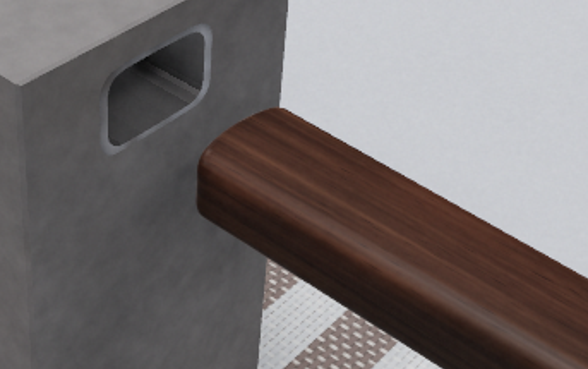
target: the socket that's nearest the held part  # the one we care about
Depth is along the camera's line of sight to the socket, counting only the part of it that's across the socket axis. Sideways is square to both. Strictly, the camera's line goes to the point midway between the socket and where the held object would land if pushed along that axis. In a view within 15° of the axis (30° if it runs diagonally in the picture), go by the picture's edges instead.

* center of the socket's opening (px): (157, 88)
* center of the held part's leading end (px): (228, 152)
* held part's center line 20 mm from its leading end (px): (364, 234)
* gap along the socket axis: 11.6 mm
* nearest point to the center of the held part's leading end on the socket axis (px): (227, 127)
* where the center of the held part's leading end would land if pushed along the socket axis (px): (160, 112)
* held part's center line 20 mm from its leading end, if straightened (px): (365, 232)

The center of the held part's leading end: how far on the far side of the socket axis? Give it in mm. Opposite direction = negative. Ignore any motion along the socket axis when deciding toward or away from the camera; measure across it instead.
3.2

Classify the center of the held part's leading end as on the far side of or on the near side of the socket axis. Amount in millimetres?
3.2 mm to the far side

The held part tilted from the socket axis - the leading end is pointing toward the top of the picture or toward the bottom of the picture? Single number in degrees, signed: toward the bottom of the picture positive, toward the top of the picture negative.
-0.8

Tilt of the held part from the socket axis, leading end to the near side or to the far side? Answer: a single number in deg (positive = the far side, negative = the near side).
0.0
